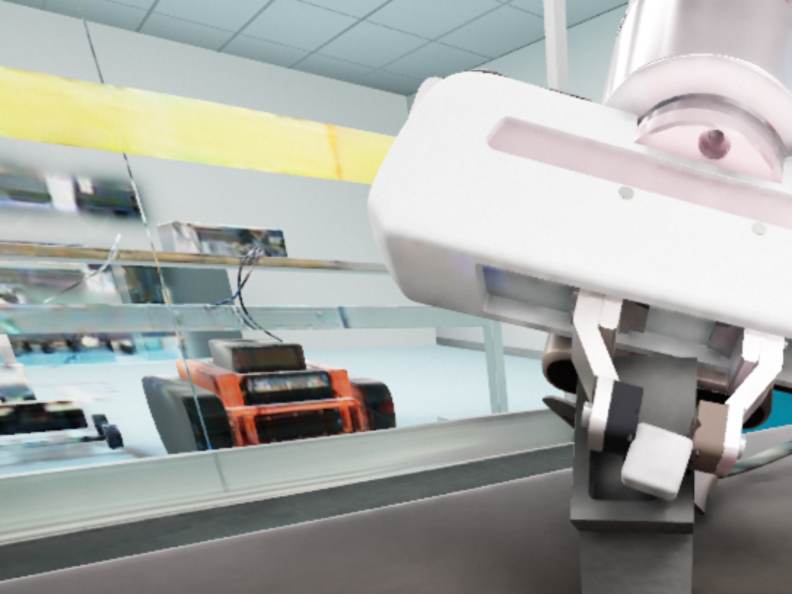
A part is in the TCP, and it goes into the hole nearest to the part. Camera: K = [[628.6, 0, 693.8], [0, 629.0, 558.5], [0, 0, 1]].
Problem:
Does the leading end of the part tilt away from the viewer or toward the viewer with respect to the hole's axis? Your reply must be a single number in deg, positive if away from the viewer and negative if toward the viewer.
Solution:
8

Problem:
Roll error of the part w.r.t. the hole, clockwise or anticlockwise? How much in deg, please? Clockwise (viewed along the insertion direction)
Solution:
Clockwise, 17 deg

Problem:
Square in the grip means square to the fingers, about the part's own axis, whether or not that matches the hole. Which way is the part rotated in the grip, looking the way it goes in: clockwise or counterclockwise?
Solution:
clockwise

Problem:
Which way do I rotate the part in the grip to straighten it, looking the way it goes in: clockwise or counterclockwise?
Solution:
counterclockwise

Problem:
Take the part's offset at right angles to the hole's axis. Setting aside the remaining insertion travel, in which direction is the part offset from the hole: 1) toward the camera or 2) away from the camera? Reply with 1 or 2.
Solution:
1

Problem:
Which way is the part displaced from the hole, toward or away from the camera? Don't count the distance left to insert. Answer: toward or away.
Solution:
toward

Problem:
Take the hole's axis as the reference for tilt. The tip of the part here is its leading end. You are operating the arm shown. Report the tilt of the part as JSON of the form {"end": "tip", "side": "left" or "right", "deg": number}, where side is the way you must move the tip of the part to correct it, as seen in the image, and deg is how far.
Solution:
{"end": "tip", "side": "right", "deg": 3}

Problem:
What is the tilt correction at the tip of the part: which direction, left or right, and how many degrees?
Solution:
Right, 3°

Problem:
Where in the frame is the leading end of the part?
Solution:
(655, 468)

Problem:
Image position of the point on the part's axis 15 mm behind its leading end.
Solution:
(657, 459)

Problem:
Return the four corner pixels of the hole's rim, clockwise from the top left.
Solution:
(591, 433), (659, 434), (657, 501), (587, 499)

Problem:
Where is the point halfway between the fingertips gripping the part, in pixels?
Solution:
(660, 456)

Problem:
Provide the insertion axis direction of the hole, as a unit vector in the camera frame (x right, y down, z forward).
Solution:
[-0.01, 0.16, 0.99]

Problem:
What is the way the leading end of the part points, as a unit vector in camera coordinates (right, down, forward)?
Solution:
[-0.09, 0.04, 1.00]

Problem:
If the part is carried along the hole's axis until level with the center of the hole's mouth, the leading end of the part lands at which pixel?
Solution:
(656, 471)

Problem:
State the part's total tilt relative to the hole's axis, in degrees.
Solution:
8 deg
